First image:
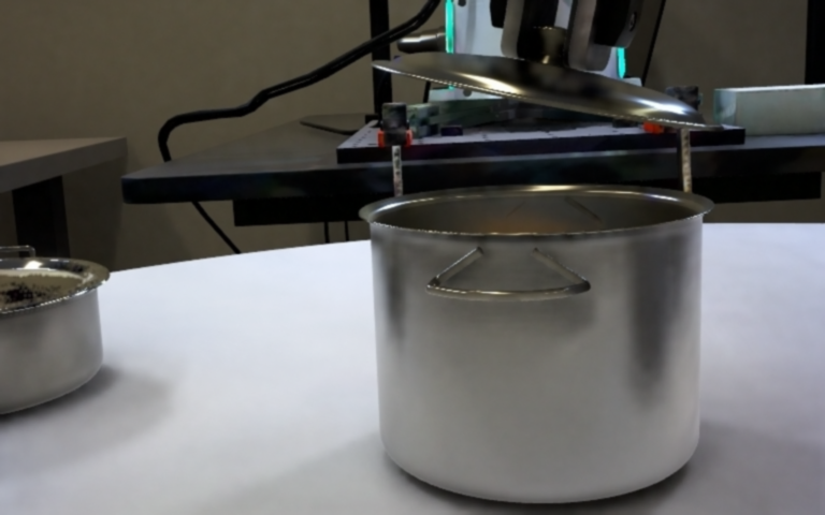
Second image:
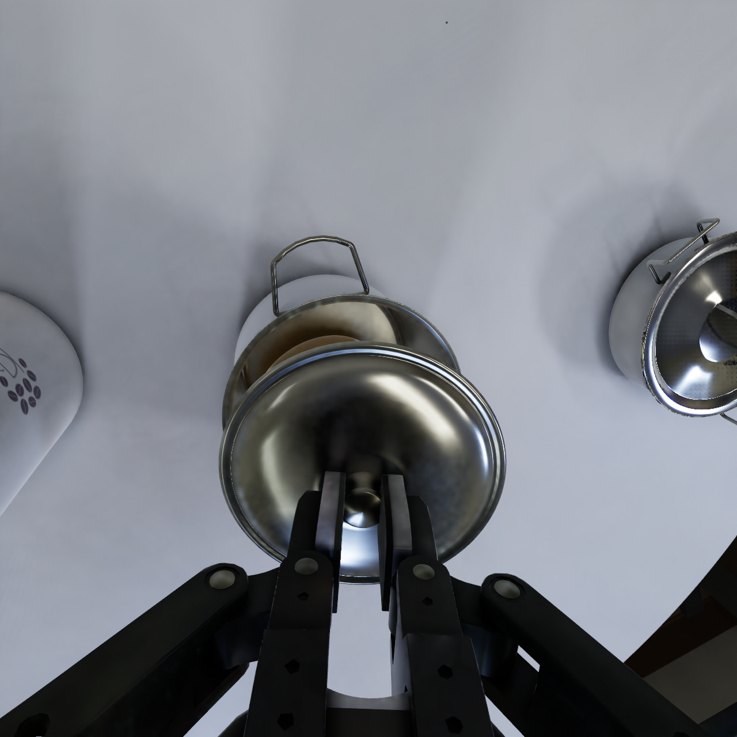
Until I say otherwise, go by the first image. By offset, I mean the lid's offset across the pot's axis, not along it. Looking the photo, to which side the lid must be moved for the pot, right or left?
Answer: Left

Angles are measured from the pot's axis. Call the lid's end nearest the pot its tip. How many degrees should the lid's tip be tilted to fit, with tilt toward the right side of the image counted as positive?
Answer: 12°

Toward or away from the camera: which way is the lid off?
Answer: Away from the camera

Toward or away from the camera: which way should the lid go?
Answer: Toward the camera
